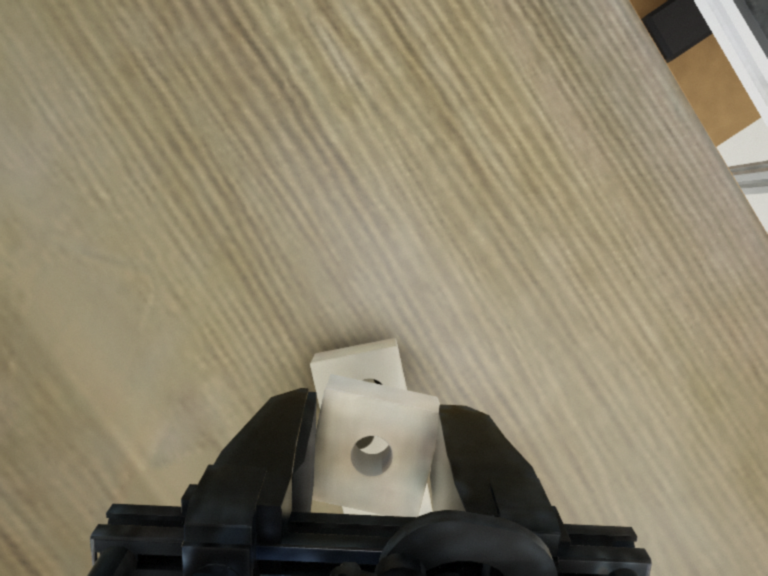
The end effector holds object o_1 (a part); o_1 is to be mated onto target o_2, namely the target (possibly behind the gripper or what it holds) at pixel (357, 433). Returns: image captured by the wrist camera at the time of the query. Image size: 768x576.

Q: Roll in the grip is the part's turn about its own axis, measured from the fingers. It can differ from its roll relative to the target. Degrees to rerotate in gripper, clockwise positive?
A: -10°

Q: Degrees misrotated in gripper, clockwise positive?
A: +10°
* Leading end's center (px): x=372, y=435
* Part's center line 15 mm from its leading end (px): x=372, y=456
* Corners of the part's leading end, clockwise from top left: x=329, y=372, x=438, y=396, x=414, y=497, x=307, y=474
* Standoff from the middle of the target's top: 1.3 mm
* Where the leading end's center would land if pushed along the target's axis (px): x=372, y=434
